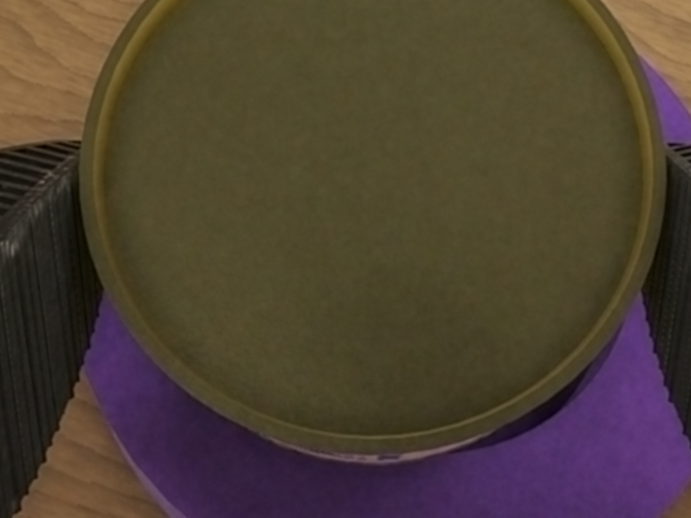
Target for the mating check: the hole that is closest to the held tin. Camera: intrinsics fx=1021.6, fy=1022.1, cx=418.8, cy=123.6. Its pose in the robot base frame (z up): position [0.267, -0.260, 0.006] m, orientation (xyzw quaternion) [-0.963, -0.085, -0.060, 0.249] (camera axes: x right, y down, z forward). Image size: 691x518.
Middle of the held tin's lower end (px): (375, 226)
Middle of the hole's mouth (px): (423, 229)
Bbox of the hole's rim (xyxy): [203, 46, 632, 453]
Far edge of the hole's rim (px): (484, 59)
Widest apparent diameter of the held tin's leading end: 454 px
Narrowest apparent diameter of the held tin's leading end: 441 px
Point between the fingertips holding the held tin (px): (374, 165)
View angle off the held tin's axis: 14°
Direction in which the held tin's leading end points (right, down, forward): [-0.04, 0.34, 0.94]
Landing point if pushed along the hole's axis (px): (367, 252)
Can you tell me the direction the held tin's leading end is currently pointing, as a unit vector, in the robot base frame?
[0.09, 0.16, -0.98]
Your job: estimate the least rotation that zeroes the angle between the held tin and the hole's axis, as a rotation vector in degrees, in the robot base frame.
[-9, 5, 0]
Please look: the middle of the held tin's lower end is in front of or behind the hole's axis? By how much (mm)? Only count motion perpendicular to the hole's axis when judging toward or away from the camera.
In front, 7.9 mm
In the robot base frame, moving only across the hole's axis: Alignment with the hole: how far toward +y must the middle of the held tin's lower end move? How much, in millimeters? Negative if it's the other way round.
+6.3
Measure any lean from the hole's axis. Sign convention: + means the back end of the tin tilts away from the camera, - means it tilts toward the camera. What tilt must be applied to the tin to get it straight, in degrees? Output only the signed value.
+10
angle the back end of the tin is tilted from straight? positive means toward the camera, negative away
+10°
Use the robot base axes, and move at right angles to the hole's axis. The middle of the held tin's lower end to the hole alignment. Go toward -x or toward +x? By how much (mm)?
+x, 9.2 mm
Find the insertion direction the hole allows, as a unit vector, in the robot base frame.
[0.00, 0.00, -1.00]
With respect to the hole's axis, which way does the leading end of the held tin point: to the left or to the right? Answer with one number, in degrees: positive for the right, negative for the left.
+4
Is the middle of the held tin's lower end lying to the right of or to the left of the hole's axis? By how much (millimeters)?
Left, 7.9 mm
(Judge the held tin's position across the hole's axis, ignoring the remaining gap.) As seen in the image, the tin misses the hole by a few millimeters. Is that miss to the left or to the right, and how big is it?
To the left, 7.9 mm
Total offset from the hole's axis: 11.2 mm
